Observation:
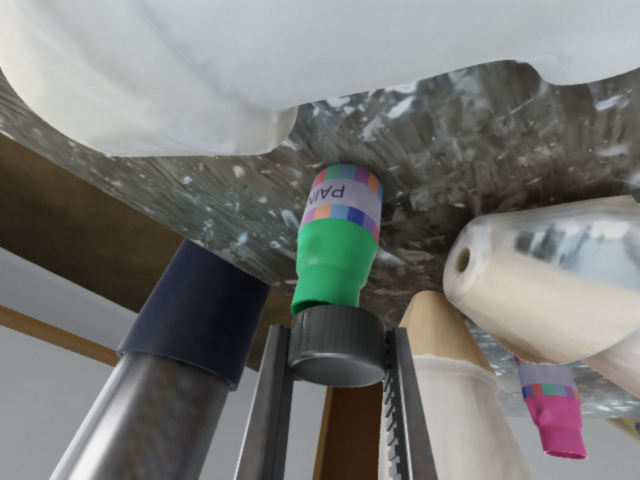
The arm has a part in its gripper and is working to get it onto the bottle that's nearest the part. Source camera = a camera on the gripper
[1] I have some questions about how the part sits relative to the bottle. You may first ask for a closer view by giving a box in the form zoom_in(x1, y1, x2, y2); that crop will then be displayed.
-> zoom_in(260, 210, 450, 400)
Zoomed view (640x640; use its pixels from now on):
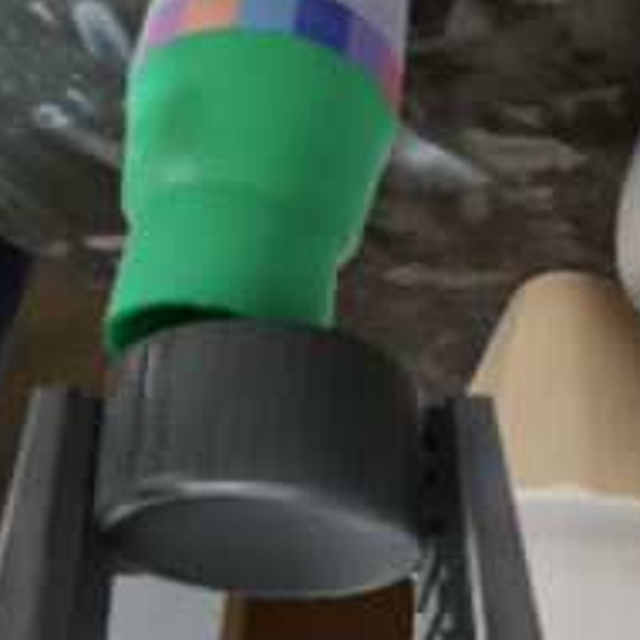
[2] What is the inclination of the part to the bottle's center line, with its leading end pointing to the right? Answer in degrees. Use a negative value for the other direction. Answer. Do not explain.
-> -6
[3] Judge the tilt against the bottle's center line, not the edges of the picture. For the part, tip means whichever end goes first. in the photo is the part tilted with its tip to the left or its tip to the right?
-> left
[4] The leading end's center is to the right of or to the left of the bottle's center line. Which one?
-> Right
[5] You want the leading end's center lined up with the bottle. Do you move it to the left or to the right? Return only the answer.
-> Left
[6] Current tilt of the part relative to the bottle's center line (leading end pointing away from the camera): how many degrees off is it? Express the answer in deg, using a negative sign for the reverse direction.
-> 1
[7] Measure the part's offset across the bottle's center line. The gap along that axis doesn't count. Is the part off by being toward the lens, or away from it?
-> Toward the lens, 7.5 mm.
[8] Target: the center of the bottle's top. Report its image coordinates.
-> (212, 357)
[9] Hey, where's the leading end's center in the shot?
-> (263, 392)
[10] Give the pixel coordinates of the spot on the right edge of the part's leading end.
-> (418, 407)
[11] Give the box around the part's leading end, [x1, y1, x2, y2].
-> [109, 317, 421, 452]
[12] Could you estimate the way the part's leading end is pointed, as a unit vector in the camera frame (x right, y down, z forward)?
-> [0.07, -0.76, 0.64]
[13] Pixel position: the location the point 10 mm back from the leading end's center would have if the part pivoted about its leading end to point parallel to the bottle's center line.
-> (249, 479)
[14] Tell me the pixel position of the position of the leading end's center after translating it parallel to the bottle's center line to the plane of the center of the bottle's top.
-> (271, 341)
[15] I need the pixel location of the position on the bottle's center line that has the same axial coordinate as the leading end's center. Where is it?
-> (202, 407)
